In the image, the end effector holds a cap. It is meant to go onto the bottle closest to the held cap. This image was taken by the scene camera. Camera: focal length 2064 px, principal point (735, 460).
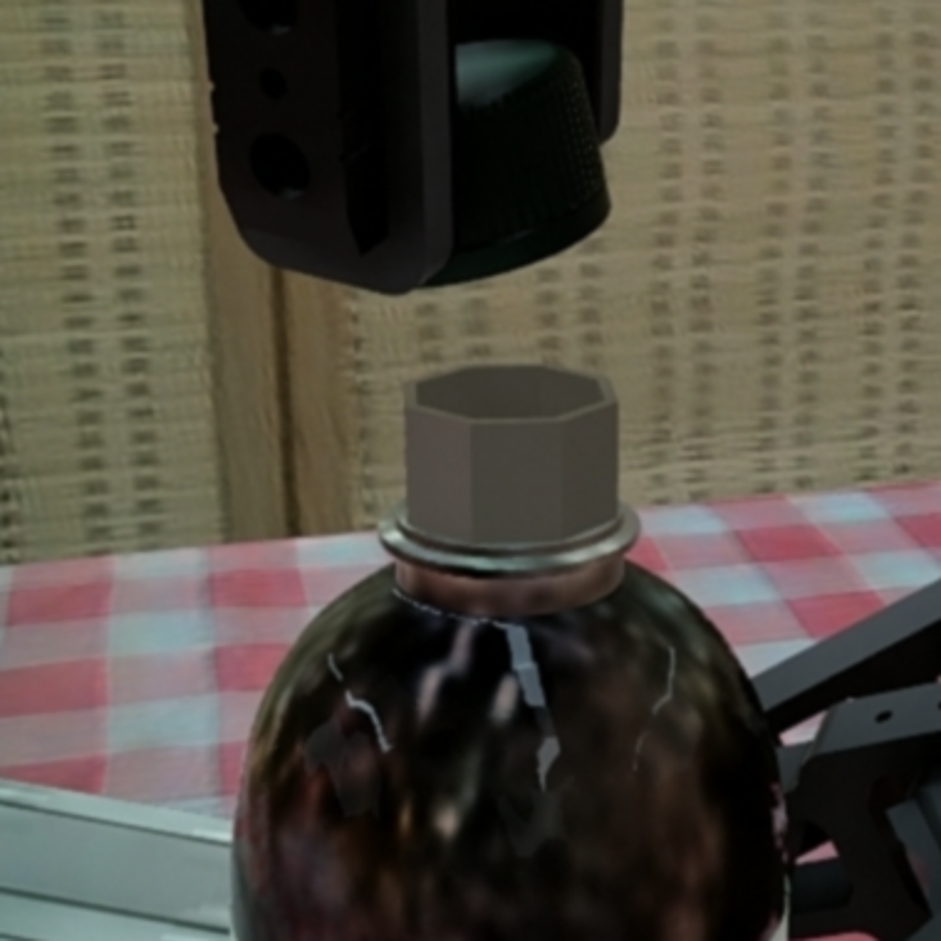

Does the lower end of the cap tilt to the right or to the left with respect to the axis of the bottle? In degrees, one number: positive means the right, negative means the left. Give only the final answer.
13
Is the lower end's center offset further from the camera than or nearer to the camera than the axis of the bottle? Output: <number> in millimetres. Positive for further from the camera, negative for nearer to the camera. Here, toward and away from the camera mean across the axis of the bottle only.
1.3
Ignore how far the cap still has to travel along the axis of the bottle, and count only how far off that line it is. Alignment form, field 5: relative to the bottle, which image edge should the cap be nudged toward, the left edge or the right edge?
Right edge
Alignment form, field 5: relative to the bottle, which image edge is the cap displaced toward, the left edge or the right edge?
Left edge
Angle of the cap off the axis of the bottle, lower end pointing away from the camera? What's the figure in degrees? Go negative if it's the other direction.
6
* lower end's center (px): (475, 236)
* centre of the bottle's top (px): (508, 391)
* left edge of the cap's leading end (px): (338, 266)
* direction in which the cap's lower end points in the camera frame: [0.19, 0.89, 0.42]
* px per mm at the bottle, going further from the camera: 2.6
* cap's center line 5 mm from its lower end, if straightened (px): (474, 189)
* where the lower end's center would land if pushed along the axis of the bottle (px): (478, 388)
